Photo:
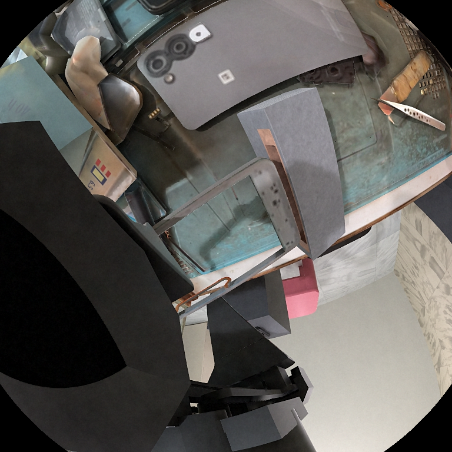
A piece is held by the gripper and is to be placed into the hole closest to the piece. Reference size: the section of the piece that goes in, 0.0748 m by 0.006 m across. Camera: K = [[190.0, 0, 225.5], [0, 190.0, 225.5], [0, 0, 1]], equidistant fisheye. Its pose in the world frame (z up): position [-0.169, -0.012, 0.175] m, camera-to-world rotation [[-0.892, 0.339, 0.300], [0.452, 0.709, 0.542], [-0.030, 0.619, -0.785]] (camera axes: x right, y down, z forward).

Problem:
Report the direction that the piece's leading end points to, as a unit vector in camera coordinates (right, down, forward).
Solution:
[0.83, -0.56, -0.02]
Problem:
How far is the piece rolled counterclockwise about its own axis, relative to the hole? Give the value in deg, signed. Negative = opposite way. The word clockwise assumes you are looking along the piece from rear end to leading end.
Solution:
-1
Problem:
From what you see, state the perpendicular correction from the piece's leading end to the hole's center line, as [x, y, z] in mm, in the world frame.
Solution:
[0.0, -0.5, 0.1]
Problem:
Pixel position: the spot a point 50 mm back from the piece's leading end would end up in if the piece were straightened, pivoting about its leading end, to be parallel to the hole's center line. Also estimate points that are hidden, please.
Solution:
[223, 248]
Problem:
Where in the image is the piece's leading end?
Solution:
[287, 203]
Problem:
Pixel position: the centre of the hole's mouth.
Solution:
[290, 200]
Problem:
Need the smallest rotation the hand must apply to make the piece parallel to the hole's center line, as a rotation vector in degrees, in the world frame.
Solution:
[1, -3, -1]
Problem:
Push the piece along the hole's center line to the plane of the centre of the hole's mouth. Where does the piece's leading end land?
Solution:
[290, 201]
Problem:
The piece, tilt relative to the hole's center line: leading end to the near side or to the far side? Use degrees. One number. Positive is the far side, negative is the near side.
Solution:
-4
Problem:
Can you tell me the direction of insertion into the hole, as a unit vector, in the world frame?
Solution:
[-0.91, 0.00, -0.41]
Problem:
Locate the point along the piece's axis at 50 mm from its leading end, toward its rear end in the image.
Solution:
[223, 247]
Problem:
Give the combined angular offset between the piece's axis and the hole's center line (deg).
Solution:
4°
